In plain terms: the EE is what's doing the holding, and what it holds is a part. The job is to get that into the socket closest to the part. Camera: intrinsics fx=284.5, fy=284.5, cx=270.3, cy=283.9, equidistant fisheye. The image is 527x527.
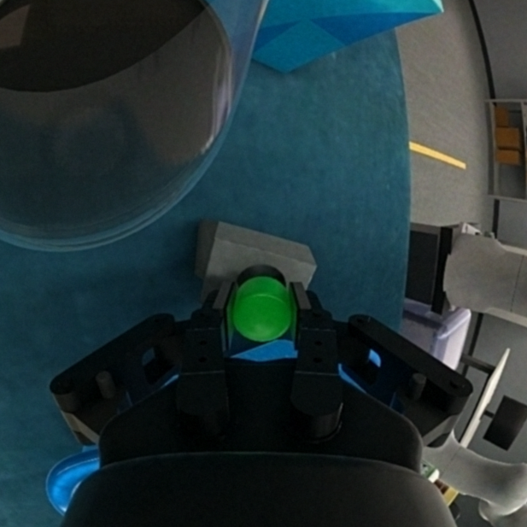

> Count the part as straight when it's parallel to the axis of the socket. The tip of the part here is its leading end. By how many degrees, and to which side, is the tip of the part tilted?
3° to the right
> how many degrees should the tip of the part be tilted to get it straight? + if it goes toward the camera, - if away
+7°
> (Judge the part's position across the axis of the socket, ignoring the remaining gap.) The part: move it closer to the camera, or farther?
Farther
